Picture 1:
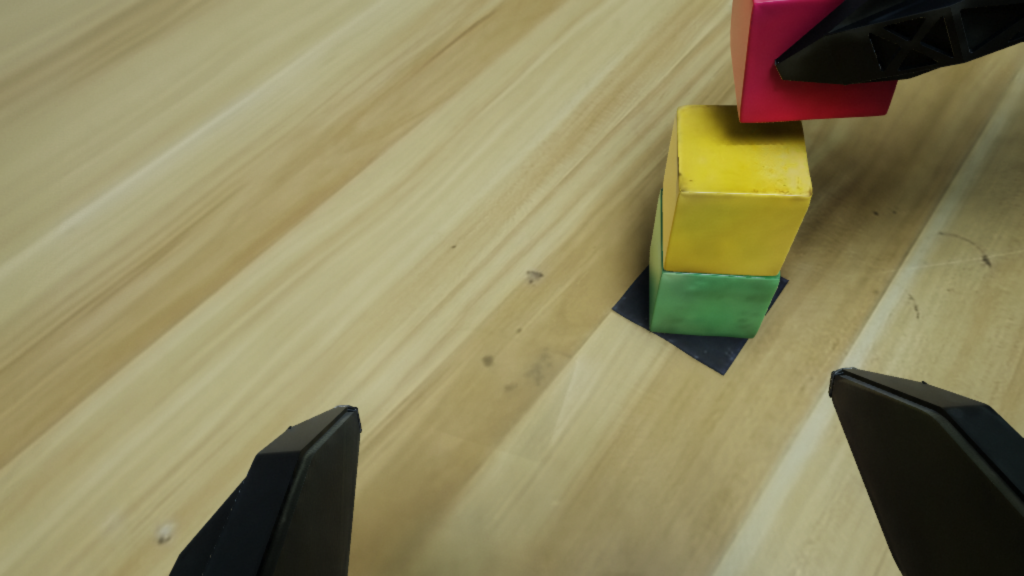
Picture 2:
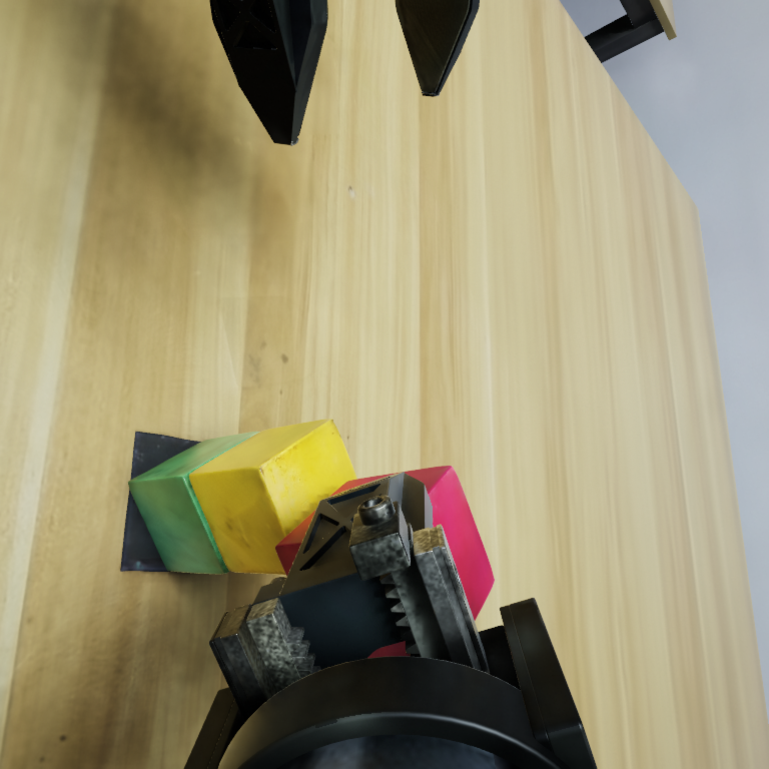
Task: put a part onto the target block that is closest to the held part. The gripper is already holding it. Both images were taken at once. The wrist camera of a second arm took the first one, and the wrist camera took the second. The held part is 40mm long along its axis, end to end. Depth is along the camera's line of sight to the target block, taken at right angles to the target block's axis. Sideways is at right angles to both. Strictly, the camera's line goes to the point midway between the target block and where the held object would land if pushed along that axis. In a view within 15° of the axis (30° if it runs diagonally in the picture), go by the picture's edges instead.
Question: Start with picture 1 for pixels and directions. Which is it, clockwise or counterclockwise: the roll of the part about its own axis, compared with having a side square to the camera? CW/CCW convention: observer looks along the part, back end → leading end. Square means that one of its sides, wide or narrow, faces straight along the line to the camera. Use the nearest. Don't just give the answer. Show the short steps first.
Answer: Across its leading end, its midline runs from (733, 81) to (873, 71)
Square to the camera, that would run from (734, 71) to (874, 82)
So it's rolled about 14° counterclockwise
=> counterclockwise
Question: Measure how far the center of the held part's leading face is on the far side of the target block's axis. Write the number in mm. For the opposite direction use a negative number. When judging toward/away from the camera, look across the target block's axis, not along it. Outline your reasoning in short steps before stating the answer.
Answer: Picture 1: leading end at (802, 76), target block at (741, 146)
Picture 2: leading end at (336, 567), target block at (320, 492)
Let g be the gap along the axis, d the offset away from picture 1's camera, and s the offset to the right in picture 1
s ≈ 10.4 mm
In picture 1 it looks 23.6 mm out along the axis: 0.74 g + 0.67 d - 0.02 s = 23.6
In picture 2 it looks 22.5 mm across the axis (down is positive): 0.99 d + 0.16 s = 22.5
Solving: g = 13.1 mm, d = 21.0 mm
=> 21.0
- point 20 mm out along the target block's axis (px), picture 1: (757, 94)
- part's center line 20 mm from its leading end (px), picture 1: (813, 17)
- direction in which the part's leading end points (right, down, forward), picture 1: [0.17, 0.58, 0.80]
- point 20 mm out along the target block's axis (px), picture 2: (364, 490)
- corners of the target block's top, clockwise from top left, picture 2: (256, 467), (334, 416), (373, 514), (304, 578)
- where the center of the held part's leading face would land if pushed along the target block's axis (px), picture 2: (307, 566)
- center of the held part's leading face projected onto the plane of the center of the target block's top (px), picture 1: (790, 110)
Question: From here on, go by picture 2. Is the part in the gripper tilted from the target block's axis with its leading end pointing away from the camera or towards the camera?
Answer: towards
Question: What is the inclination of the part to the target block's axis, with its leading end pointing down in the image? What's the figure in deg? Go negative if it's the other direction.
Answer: 3
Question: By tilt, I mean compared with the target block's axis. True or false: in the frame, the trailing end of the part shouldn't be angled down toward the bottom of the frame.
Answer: False
